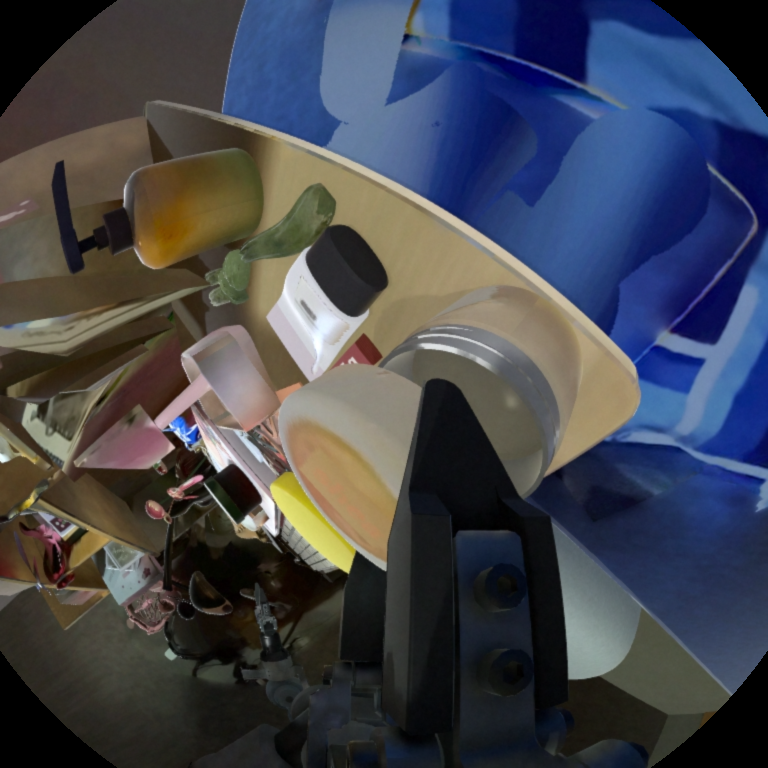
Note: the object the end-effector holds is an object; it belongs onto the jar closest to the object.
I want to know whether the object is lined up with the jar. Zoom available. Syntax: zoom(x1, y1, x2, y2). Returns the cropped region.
zoom(210, 260, 630, 680)
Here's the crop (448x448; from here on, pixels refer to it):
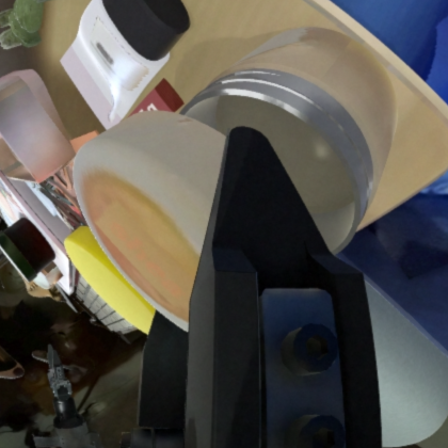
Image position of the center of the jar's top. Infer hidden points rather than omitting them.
(255, 188)
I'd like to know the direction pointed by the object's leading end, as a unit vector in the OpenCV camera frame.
[0.65, -0.46, 0.61]
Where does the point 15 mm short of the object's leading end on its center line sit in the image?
(160, 262)
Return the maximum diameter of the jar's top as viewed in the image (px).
214 px
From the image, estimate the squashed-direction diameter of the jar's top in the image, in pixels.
144 px
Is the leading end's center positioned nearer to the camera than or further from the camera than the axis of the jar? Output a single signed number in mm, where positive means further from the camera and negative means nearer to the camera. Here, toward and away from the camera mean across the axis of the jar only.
6.1
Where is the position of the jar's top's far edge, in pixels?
(217, 229)
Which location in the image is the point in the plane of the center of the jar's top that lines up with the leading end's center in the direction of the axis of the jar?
(233, 187)
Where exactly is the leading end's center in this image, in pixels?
(198, 226)
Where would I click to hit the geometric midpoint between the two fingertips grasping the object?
(201, 206)
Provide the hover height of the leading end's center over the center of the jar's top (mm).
17.8 mm
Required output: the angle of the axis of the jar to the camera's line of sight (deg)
51 degrees
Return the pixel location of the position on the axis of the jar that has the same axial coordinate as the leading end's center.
(220, 230)
